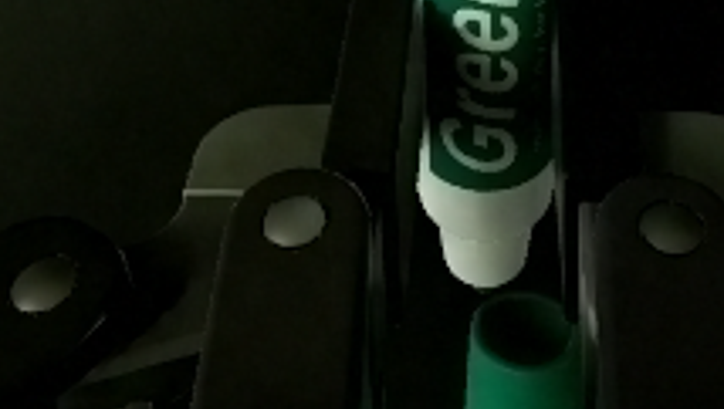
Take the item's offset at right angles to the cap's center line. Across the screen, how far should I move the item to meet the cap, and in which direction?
5.7 mm to the right
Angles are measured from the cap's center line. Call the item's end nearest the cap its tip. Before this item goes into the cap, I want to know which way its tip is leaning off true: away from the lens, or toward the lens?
Away from the lens
